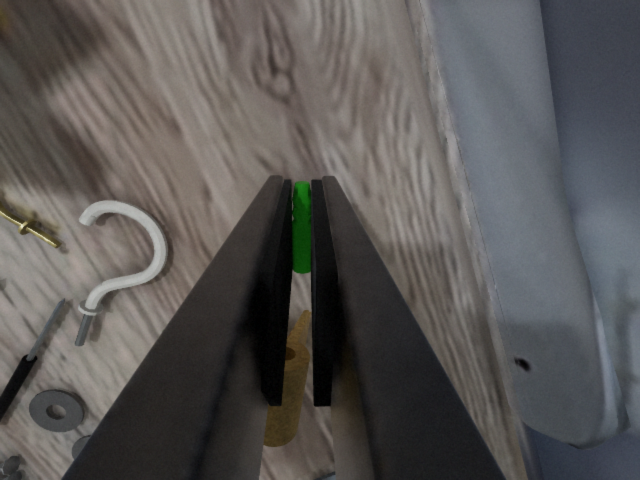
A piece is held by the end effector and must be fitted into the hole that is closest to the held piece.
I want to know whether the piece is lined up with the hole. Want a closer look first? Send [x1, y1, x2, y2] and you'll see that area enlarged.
[140, 140, 430, 430]
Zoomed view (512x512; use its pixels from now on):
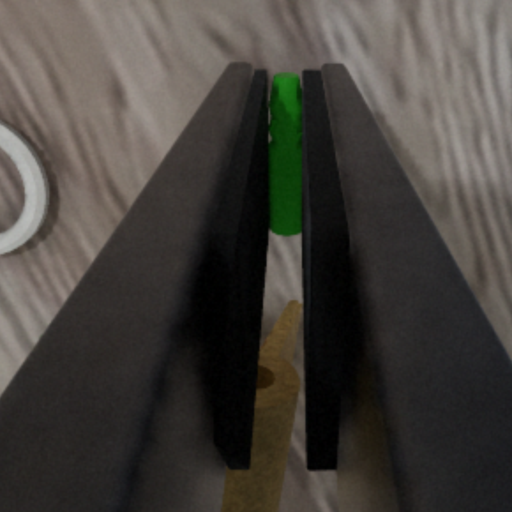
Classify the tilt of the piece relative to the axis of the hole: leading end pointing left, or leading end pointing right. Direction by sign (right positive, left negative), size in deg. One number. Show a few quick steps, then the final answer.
Leading end at [287, 226]
20 mm back along its center line: [286, 122]
If it were straight, that would be at [304, 119]
The difference has a component of 16.7 px left
At about 5.88 px/mm, that's 16.7 / 5.88 = 2.8 mm
Its back end leans asin(2.8 / 20) = 8° that way, so its leading end points right
So: 8
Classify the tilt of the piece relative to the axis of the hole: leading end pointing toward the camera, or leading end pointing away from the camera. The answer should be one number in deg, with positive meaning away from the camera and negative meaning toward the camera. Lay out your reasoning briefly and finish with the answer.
If it were straight, the piece would be seen about 70° from end-on
It's seen about 60° from end-on
Its back end leans 70 - 60 = 10° toward the camera, so its leading end points away from the camera
So: 10
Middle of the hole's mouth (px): [255, 376]
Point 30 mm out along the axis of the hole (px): [277, 235]
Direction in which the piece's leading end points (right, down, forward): [-0.02, 0.91, 0.41]
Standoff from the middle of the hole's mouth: 32.0 mm
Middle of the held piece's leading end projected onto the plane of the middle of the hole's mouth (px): [263, 377]
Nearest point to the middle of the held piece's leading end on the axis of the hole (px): [278, 225]
